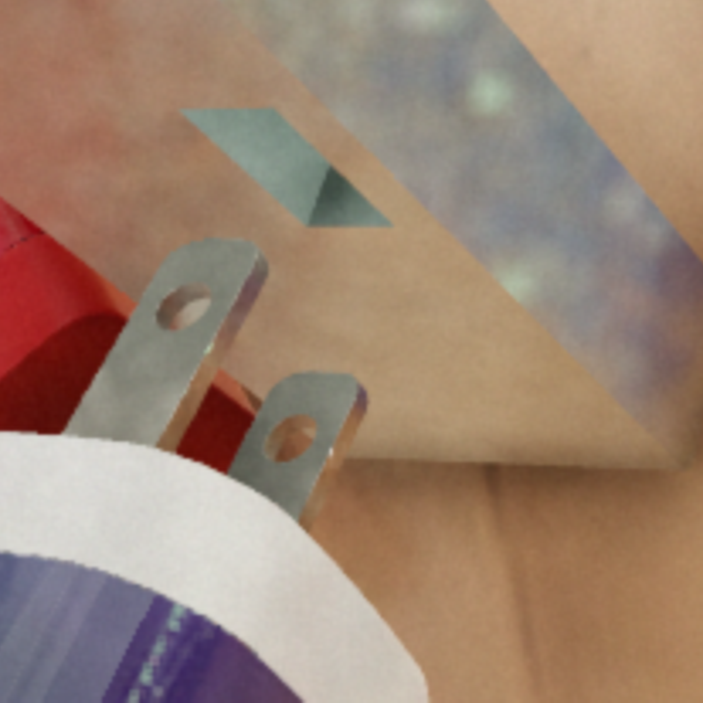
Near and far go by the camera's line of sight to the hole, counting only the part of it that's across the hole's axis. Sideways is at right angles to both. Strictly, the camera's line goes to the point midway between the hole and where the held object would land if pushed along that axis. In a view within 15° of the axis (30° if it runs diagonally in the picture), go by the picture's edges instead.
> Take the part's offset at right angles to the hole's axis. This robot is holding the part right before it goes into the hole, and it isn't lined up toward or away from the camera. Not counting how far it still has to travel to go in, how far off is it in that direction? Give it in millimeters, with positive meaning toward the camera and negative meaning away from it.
+5.2 mm
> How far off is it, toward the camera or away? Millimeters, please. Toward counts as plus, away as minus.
+5.2 mm
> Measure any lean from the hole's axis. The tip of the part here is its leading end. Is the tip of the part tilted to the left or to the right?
The tip is tilted to the right.
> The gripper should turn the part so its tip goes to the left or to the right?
So the tip goes to the left.
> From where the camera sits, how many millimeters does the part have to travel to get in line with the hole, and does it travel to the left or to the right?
2.5 mm, to the left
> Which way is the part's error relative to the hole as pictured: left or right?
Right
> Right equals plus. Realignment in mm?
-2.5 mm
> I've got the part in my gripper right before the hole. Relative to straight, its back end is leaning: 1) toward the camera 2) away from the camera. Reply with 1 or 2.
1
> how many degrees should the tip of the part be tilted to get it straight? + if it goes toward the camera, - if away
+7°
